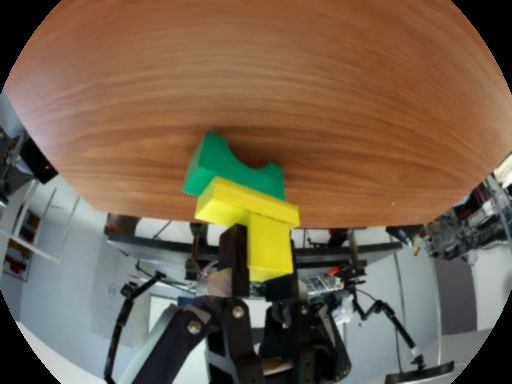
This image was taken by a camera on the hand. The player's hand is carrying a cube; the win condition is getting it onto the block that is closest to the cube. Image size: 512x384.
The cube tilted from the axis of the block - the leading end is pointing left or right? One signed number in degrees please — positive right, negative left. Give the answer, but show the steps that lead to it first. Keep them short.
Leading end at [256, 228]
30 mm back along its center line: [257, 275]
If it were straight, that would be at [255, 276]
The difference has a component of 1.5 px right
At about 1.8 px/mm, that's 1.5 / 1.8 = 0.8 mm
Its rear end leans asin(0.8 / 30) = 2° that way, so its leading end points left
Answer: -2

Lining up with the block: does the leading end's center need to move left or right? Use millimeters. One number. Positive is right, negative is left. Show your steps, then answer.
Leading end at [256, 228], block at [248, 223]
Gap along the axis ≈ 1.9 mm
Pushed straight on, it lands at [256, 225]
Its miss has a component of 7.4 px right
Scale that way ≈ 1.63 px/mm
Offset = 7.4 / 1.63 = 4.5 mm
Answer: -4.5

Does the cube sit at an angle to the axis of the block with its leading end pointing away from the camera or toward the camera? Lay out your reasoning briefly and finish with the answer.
If it were straight, the cube would be seen about 68° from end-on
It's seen about 63° from end-on
Its rear end leans 68 - 63 = 5° toward the camera, so its leading end points away from the camera
Answer: Away

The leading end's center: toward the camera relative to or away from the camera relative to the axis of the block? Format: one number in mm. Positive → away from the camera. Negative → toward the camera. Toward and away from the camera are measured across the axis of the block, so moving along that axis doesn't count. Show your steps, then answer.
Leading end at [256, 228], block at [248, 223]
Gap along the axis ≈ 1.9 mm
Pushed straight on, it lands at [256, 225]
Its miss has a component of 2.0 px away from the camera
Scale that way ≈ 0.64 px/mm
Offset = 2.0 / 0.64 = 3.1 mm
Answer: 3.1

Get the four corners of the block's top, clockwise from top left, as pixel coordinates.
[211, 198], [300, 225], [272, 238], [193, 218]

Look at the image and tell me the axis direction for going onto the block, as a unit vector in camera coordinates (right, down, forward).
[0.00, -0.84, 0.55]

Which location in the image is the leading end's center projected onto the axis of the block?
[248, 226]

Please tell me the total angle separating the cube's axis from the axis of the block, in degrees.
5 deg
